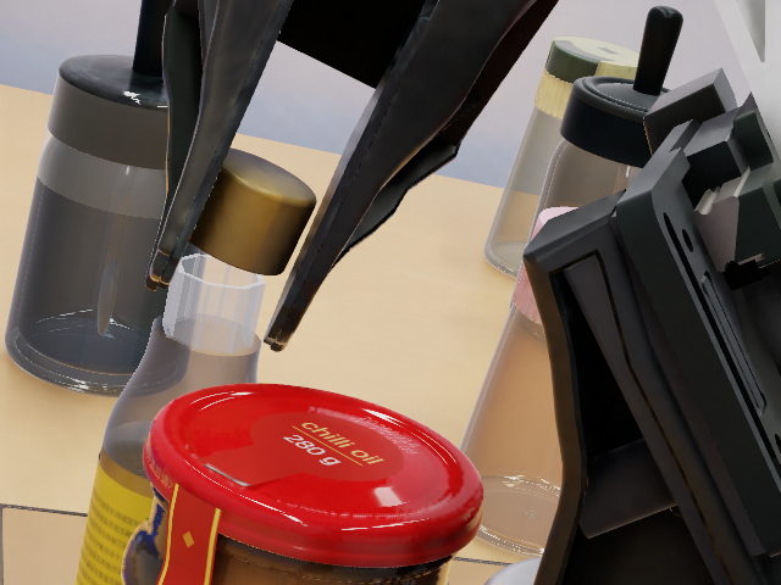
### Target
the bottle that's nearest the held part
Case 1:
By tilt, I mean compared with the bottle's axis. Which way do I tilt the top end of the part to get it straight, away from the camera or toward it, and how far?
Toward the camera, 2 degrees

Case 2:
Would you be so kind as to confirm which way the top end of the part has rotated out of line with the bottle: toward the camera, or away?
Away

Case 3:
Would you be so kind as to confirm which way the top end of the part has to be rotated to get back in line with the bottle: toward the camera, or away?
Toward

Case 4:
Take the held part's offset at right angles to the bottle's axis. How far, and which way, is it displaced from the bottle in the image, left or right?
1.0 mm right

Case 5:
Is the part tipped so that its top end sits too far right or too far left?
right

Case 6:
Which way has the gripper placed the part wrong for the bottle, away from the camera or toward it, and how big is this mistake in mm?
Away from the camera, 6.9 mm.

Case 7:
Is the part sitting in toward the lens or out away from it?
out
